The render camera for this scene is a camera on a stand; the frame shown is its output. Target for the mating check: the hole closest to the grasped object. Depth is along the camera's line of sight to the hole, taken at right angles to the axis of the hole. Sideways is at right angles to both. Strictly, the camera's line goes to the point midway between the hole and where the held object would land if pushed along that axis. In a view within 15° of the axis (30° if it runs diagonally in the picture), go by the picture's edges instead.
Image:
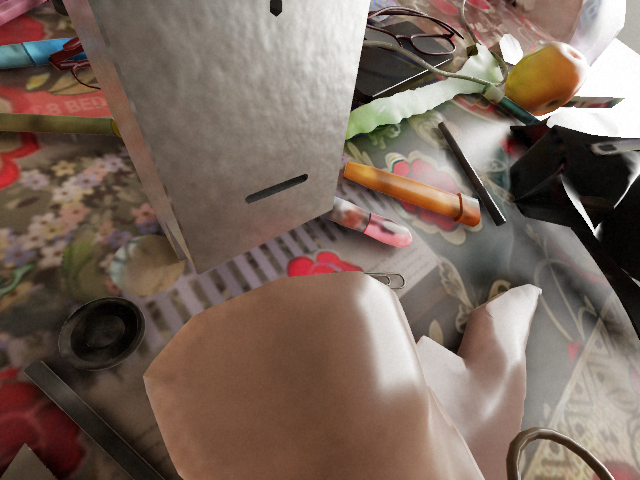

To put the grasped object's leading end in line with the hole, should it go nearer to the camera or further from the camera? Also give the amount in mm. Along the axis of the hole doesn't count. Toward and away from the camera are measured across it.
Further, 8 mm
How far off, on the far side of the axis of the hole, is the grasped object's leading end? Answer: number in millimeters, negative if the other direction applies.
-8
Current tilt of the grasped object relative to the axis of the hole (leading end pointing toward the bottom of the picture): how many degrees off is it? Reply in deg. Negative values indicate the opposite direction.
4
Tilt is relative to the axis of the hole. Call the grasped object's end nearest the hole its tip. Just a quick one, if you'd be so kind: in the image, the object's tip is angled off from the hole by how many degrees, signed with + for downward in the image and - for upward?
+4°
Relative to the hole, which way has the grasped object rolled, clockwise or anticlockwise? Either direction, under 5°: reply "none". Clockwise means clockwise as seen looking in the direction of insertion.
none
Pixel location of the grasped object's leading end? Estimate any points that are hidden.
[510, 443]
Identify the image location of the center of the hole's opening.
[278, 188]
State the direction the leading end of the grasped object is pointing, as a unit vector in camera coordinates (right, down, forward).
[-0.67, -0.57, 0.47]
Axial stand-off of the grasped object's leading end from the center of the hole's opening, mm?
72 mm
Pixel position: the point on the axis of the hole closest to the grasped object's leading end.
[513, 411]
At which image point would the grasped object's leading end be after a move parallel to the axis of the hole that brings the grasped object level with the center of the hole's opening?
[253, 183]
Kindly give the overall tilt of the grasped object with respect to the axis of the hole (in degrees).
4°
